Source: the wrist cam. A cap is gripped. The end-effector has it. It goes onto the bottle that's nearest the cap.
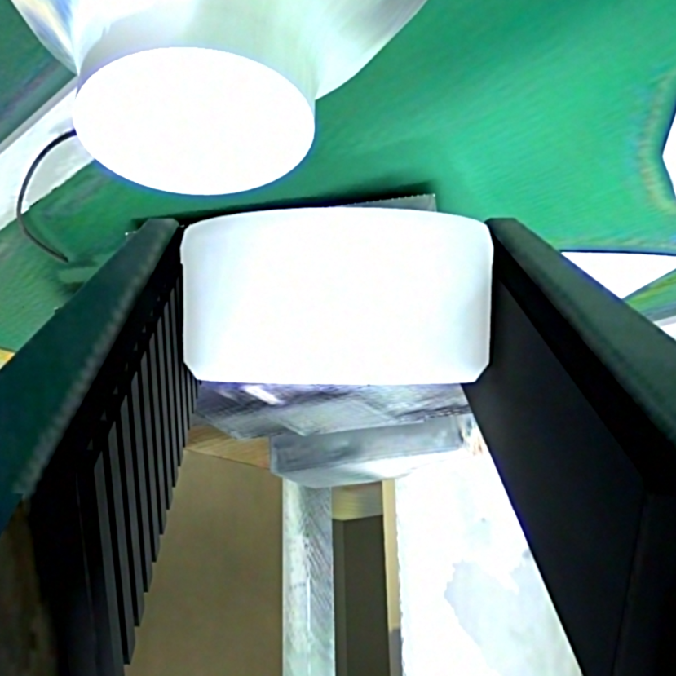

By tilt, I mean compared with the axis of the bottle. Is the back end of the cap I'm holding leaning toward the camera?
No.

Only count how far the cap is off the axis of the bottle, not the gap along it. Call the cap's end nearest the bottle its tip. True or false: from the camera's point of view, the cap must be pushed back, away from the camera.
True

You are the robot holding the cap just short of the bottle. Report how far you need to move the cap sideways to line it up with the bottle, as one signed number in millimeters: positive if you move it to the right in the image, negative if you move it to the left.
-17.1 mm

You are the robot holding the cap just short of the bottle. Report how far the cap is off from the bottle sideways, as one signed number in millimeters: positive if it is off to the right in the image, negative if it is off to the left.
+17.1 mm
